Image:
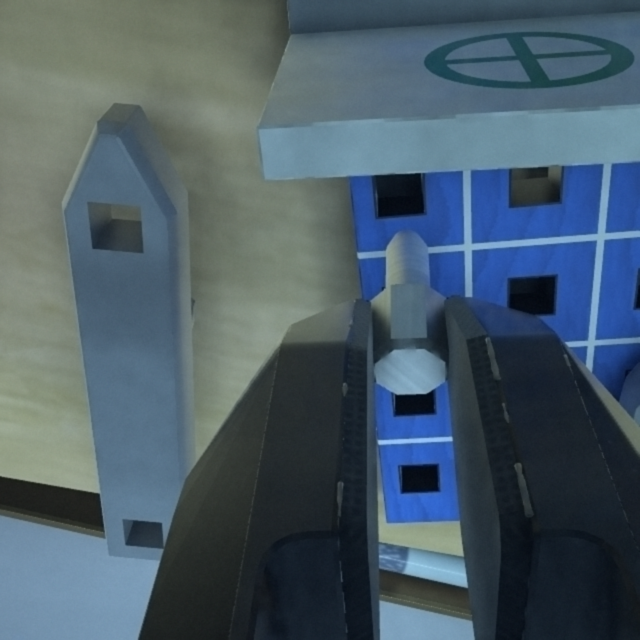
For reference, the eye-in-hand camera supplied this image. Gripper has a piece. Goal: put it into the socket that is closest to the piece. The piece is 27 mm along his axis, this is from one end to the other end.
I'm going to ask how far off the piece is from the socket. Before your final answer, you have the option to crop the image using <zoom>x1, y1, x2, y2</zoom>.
<zoom>310, 100, 600, 390</zoom>
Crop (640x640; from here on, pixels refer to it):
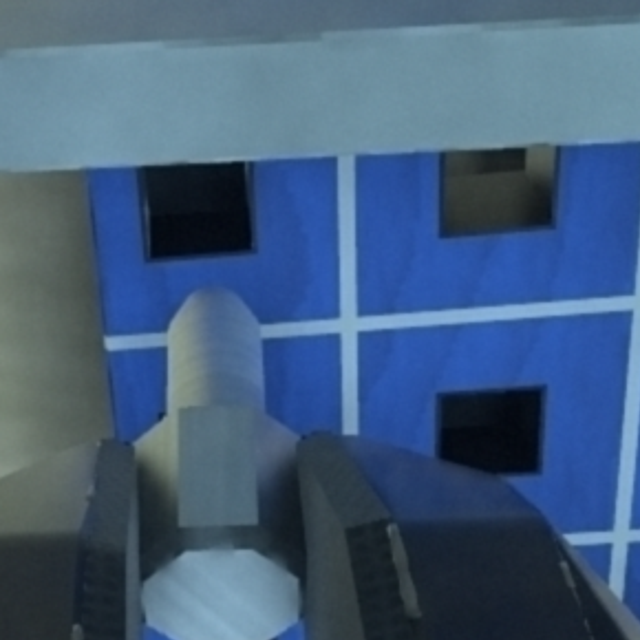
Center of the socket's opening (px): (197, 207)
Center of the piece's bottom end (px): (213, 307)
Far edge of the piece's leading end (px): (215, 335)
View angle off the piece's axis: 40 deg
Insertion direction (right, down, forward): [0.06, -0.56, 0.83]
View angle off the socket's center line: 25 deg
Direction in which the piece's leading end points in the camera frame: [0.06, -0.72, 0.70]
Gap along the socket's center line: 10.8 mm
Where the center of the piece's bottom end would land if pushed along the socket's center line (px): (208, 240)
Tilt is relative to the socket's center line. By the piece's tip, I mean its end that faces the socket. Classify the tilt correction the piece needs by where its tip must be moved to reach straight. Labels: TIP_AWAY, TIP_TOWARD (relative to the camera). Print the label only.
TIP_AWAY
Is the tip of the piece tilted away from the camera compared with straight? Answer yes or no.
no
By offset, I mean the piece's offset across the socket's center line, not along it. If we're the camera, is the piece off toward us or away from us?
away from us
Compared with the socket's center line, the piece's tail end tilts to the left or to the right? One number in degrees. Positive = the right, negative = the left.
-2
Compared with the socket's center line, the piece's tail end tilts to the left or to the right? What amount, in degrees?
Left, 2 deg
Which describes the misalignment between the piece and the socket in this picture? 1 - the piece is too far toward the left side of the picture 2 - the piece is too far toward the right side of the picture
2
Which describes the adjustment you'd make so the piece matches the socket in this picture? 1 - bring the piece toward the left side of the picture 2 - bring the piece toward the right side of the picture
1
